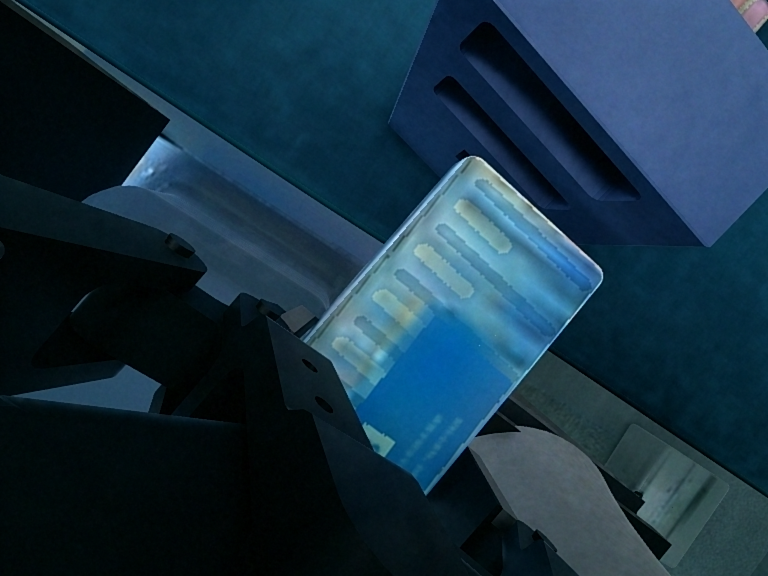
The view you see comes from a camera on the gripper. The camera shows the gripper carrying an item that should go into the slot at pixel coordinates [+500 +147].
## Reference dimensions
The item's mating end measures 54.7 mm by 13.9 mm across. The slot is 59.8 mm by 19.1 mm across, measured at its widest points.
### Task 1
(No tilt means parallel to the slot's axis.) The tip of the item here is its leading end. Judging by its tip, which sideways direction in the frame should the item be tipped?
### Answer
Right

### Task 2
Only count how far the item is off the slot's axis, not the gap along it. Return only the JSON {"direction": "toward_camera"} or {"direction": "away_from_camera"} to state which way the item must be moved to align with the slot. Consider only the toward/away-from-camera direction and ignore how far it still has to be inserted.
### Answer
{"direction": "away_from_camera"}

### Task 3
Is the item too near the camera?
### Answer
Yes

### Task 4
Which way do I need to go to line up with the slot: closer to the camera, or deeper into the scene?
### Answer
Deeper into the scene.

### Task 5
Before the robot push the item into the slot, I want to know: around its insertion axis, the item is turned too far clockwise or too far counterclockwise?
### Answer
Too far counterclockwise

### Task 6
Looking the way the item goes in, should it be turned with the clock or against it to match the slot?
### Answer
With it

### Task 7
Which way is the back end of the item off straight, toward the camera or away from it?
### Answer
Toward the camera, by 3°.

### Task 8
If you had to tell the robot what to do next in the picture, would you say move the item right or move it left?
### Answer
I'd say move it left.
